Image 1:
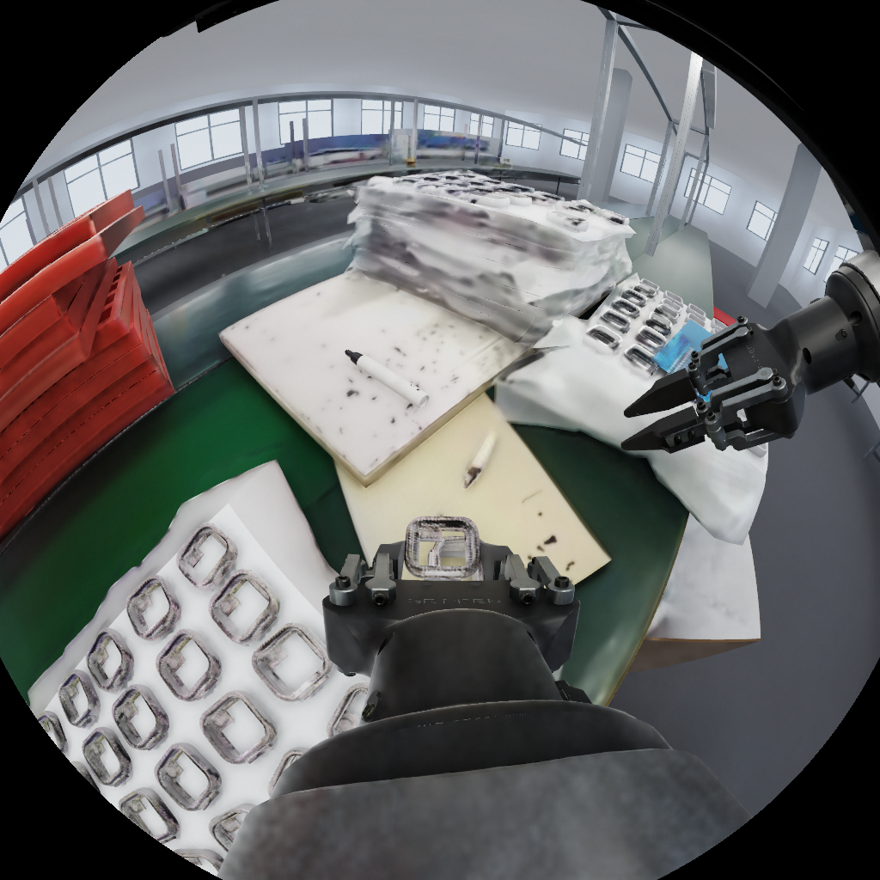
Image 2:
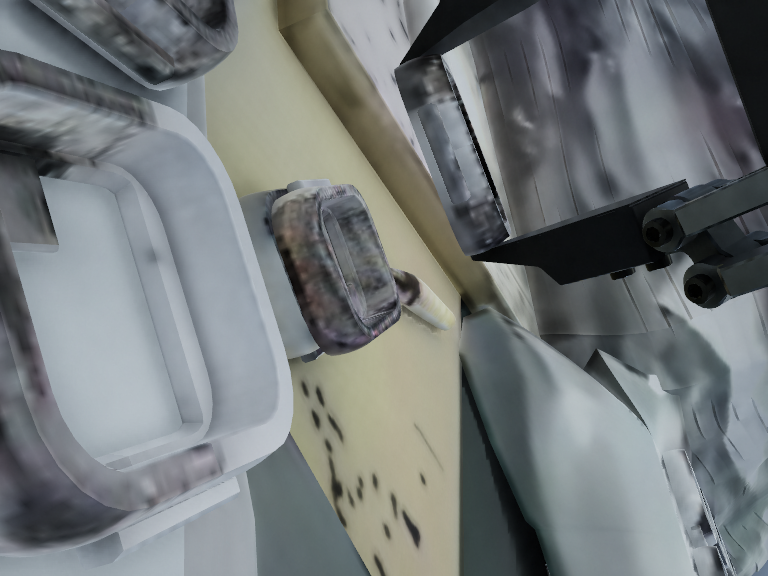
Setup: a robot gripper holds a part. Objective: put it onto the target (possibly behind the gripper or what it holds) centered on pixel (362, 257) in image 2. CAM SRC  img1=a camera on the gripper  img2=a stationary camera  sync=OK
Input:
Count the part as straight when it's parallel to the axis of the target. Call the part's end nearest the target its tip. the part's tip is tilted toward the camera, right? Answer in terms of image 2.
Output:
yes
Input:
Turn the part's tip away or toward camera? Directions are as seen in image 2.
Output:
away
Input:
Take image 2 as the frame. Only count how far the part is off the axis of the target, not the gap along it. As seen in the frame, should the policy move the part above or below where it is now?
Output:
Below
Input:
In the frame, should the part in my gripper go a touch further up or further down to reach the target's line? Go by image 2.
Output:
down
